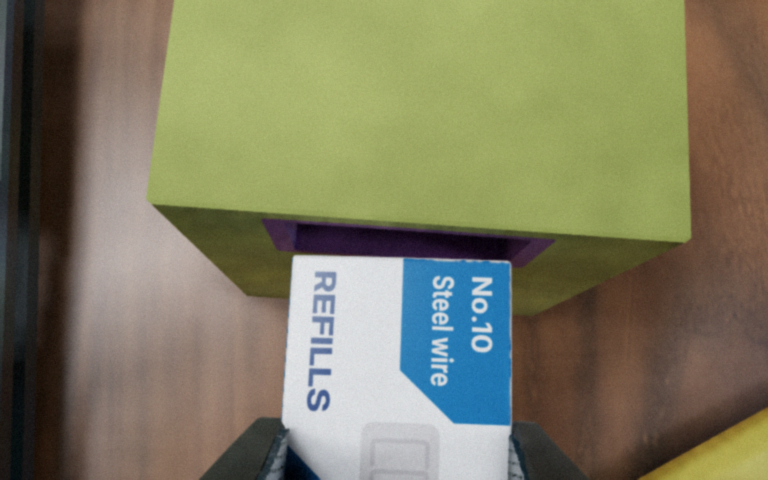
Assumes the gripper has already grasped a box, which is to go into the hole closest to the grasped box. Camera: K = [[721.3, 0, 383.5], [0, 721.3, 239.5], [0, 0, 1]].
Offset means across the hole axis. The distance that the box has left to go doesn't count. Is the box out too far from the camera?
No
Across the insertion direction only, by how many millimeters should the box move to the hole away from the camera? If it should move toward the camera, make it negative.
+3.8 mm
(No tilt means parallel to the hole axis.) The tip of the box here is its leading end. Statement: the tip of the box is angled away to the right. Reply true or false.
false
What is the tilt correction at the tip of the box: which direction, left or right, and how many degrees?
Right, 2°
